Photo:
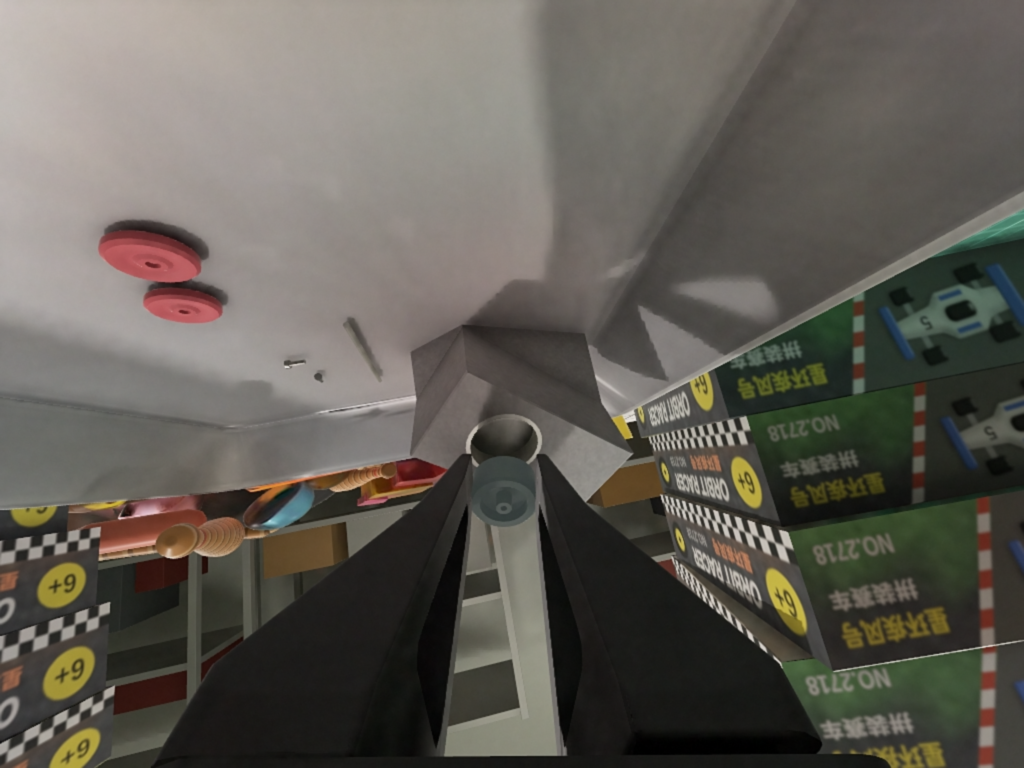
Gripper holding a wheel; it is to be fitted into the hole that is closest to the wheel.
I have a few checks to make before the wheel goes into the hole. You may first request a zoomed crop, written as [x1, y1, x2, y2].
[430, 400, 600, 570]
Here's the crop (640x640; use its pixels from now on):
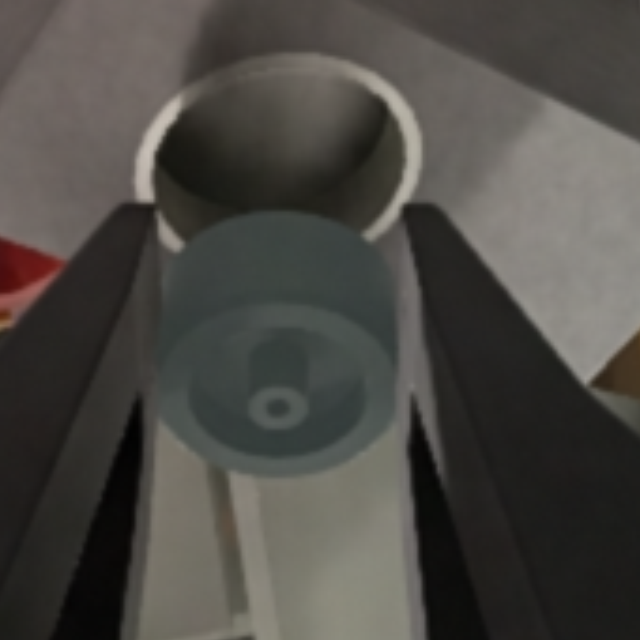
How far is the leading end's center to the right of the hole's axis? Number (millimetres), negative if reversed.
-2.2
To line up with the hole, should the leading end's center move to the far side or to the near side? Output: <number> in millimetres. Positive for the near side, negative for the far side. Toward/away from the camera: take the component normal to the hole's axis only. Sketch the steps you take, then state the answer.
Leading end at (279, 299), hole at (280, 171)
Gap along the axis ≈ 2.7 mm
Pushed straight in, it lands at (275, 277)
Its miss has a component of 102.5 px to the far side
Scale that way ≈ 8.47 px/mm
Offset = 102.5 / 8.47 = 12.1 mm
=> 12.1
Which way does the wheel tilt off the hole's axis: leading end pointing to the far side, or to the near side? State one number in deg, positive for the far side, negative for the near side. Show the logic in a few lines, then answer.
If it were straight, the wheel would be seen about 46° from end-on
It's seen about 43° from end-on
Its back end leans 46 - 43 = 3° to the near side, so its leading end points to the far side
=> 3
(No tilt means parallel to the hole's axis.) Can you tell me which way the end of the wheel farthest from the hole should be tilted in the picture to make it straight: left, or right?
Right
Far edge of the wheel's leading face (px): (295, 386)
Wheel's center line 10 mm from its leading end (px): (278, 384)
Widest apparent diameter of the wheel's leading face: 240 px
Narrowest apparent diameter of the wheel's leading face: 181 px
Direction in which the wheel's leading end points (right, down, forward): [-0.01, -0.47, 0.88]
